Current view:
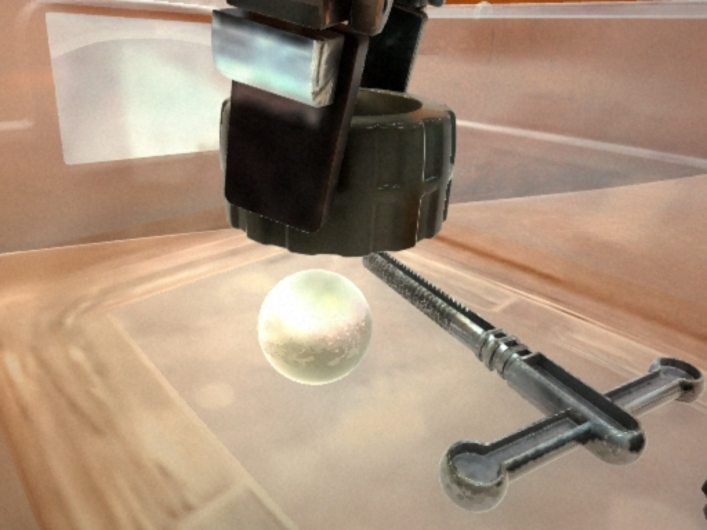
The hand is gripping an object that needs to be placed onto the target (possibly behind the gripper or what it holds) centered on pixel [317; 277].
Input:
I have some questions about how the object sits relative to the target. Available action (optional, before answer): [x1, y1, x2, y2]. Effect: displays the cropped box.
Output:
[120, 50, 490, 420]
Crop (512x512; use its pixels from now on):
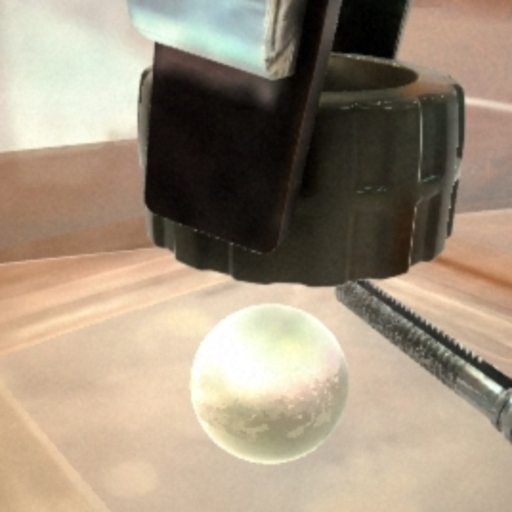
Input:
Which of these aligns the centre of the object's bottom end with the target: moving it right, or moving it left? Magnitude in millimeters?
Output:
Left, 5 mm
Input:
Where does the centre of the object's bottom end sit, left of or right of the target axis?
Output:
Right
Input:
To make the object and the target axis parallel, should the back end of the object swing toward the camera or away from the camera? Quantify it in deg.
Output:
0°
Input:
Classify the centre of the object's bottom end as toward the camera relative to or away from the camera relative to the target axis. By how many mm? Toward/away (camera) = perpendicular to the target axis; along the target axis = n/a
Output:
Toward, 1 mm
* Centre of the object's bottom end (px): (299, 221)
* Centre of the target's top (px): (272, 315)
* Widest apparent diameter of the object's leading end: 305 px
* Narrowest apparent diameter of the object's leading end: 115 px
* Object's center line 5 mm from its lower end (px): (300, 198)
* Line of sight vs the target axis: 60°
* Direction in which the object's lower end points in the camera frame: [-0.04, 0.88, 0.47]
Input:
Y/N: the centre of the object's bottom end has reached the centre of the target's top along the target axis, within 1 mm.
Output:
No
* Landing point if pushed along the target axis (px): (295, 318)
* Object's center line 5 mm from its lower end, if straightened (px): (300, 198)
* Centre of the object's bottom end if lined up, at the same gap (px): (275, 219)
